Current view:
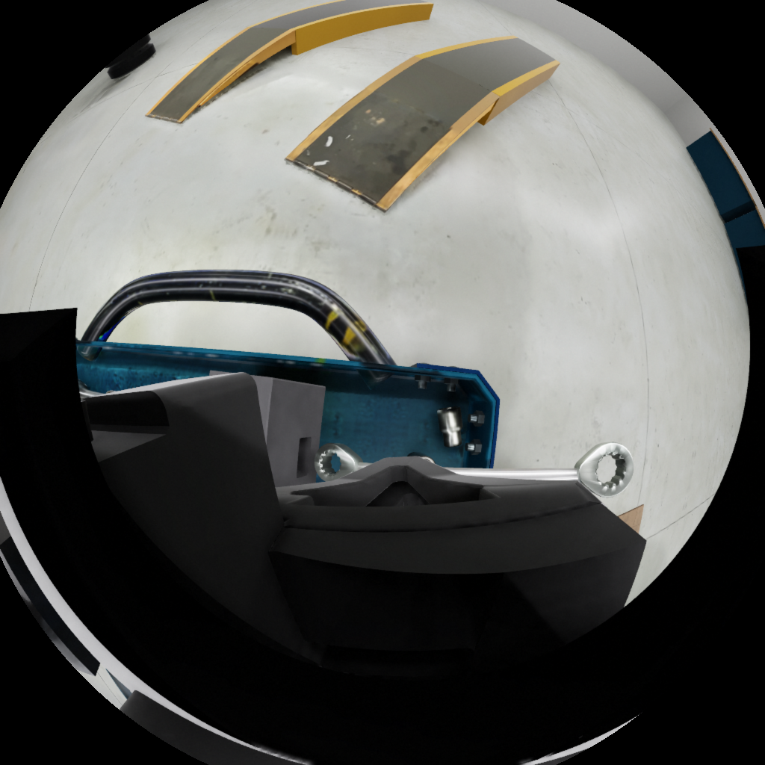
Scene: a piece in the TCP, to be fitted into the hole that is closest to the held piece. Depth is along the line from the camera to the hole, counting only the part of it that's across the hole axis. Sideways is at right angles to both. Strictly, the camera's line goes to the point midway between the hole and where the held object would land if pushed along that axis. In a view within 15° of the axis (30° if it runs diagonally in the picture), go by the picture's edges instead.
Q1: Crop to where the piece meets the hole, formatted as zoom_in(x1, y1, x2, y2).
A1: zoom_in(260, 400, 370, 510)
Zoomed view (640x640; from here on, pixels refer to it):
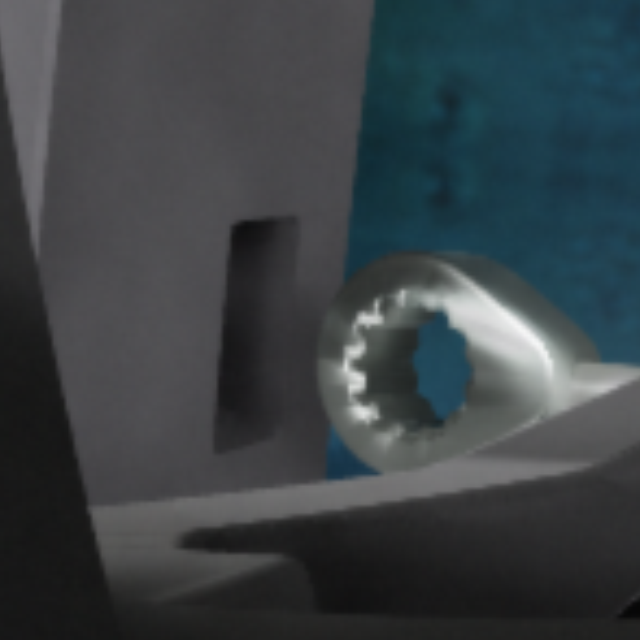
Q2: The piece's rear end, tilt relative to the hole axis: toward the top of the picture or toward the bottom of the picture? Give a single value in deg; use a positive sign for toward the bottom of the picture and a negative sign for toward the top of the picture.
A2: -6
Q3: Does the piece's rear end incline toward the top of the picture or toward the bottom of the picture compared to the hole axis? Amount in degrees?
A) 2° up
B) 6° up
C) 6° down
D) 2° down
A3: B
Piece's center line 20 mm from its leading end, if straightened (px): (581, 411)
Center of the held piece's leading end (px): (343, 354)
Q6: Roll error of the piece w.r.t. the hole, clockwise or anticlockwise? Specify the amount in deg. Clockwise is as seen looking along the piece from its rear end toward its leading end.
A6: Clockwise, 7°
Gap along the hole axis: 8.4 mm
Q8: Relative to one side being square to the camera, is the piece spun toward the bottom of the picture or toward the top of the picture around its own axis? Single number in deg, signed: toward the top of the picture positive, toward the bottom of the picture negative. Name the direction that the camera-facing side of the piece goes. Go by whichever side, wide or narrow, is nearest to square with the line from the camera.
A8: -5
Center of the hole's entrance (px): (256, 333)
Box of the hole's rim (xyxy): [212, 213, 301, 456]
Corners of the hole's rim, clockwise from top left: (231, 222), (301, 213), (281, 435), (212, 456)
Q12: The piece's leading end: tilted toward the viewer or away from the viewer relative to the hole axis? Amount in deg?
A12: Away, 6°
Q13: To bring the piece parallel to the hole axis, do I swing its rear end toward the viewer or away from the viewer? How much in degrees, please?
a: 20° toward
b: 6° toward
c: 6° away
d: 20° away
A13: c
